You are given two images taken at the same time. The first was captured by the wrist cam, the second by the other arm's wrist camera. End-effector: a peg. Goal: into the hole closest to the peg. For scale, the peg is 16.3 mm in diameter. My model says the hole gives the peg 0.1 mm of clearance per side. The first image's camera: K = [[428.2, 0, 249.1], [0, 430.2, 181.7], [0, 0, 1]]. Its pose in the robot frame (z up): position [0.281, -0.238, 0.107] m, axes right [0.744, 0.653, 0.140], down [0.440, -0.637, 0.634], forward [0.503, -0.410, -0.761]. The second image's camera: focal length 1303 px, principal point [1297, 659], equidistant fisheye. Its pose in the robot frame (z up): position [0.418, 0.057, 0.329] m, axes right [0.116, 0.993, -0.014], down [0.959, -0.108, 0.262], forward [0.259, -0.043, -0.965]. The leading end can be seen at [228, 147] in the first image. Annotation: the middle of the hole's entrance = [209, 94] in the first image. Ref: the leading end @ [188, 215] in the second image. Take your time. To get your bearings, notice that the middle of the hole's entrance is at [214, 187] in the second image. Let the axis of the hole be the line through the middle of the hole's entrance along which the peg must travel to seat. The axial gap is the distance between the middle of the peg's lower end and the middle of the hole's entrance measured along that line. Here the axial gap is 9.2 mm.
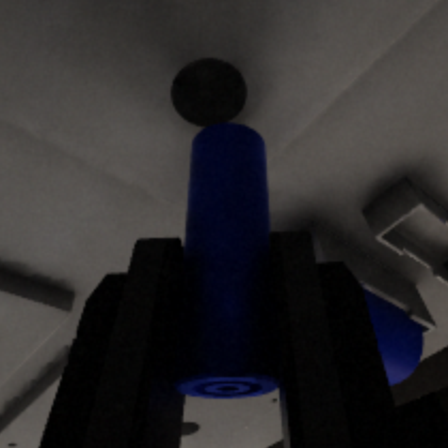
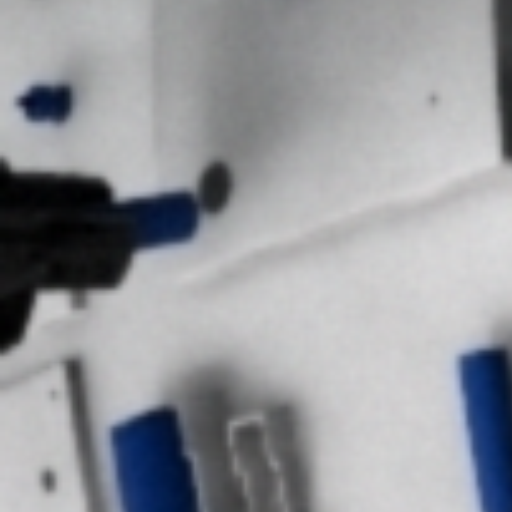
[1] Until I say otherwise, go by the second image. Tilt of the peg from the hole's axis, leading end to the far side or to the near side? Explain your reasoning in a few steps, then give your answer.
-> If it were straight, the peg would be seen about 49° from end-on
It's seen about 62° from end-on
Its rear end leans 62 - 49 = 13° to the far side, so its leading end points to the near side
So: near side
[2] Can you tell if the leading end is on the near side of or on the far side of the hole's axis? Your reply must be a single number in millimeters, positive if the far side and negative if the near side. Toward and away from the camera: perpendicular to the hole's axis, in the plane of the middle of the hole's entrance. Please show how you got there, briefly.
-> The second image: leading end at [188, 215], hole at [214, 187]
The first image: leading end at [228, 147], hole at [209, 94]
Let g be the gap along the axis, d the offset away from the second image's camera, and s the offset downward in the second image
s ≈ 8.6 mm
In the second image it looks 7.9 mm out along the axis: 0.74 g + 0.67 d - 0.01 s = 7.9
In the first image it looks 2.6 mm across the axis (right is positive): -0.88 d + 0.47 s = 2.6
Solving: g = 9.3 mm, d = 1.6 mm
So: 1.6
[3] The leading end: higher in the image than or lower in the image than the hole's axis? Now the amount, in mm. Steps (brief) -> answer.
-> Leading end at [188, 215], hole at [214, 187]
Gap along the axis ≈ 9.2 mm
Pushed straight in, it lands at [208, 215]
Its miss has a component of 27.6 px toward the bottom of the picture
Scale that way ≈ 3.2 px/mm
Offset = 27.6 / 3.2 = 8.6 mm
So: 8.6 mm lower
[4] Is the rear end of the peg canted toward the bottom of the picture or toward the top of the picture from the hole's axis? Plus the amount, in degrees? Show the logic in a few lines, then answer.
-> Leading end at [188, 215]
10 mm back along its center line: [162, 219]
If it were straight, that would be at [166, 215]
The difference has a component of 4.7 px toward the bottom of the picture
At about 3.31 px/mm, that's 4.7 / 3.31 = 1.4 mm
Its rear end leans asin(1.4 / 10) = 8° that way, so its leading end points toward the top of the picture
So: 8° down
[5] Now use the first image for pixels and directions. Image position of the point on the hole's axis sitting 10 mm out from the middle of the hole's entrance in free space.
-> [212, 118]
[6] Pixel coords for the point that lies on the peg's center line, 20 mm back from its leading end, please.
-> [228, 226]
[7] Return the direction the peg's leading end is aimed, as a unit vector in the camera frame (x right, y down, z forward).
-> [-0.03, -0.80, 0.60]
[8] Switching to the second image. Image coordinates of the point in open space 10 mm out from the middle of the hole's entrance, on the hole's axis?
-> [192, 187]
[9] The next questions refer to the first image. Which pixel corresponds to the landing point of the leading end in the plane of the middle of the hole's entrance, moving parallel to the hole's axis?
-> [224, 125]
